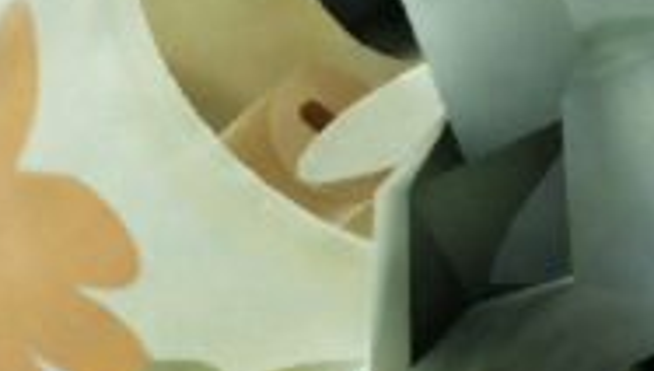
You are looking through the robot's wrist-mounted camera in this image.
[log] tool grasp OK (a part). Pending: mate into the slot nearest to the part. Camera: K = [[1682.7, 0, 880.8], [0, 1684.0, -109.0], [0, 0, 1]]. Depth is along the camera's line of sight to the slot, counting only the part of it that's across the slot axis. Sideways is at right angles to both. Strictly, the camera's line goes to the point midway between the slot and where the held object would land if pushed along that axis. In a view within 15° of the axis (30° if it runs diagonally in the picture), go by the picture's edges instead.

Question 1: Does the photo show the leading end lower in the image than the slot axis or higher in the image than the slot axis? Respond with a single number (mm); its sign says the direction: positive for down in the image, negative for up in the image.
1.3

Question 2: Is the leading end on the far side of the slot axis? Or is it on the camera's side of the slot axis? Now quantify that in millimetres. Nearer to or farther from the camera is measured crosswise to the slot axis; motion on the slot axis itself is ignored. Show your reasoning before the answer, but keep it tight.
Leading end at (301, 174), slot at (336, 132)
Gap along the axis ≈ 10.2 mm
Pushed straight in, it lands at (265, 203)
Its miss has a component of 100.6 px towards the camera
Scale that way ≈ 5.5 px/mm
Offset = 100.6 / 5.5 = 18.3 mm
Final answer: 18.3 mm to the camera's side

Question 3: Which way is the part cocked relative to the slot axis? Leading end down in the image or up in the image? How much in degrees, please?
9° up

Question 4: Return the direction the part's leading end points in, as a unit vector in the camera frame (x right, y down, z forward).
[-0.81, 0.42, 0.41]

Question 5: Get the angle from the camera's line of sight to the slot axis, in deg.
40

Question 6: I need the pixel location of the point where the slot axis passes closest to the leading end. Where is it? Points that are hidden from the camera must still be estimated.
(371, 103)
